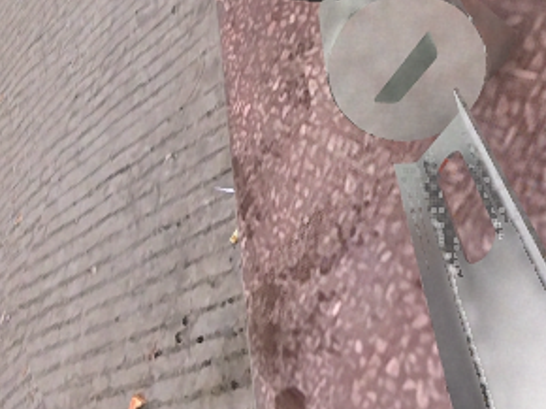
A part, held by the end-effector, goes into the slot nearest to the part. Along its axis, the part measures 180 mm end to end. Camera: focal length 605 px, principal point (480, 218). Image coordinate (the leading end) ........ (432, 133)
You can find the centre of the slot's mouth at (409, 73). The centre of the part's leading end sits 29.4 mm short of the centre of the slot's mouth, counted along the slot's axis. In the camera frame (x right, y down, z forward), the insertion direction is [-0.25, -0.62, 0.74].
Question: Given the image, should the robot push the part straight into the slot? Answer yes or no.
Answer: No. Tilt the part's rear end 6° farther from the camera, pivoting on its leading end. Then slide it straight in.
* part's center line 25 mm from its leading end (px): (455, 193)
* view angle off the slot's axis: 27°
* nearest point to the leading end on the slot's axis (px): (432, 135)
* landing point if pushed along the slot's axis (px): (409, 71)
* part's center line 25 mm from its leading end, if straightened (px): (459, 205)
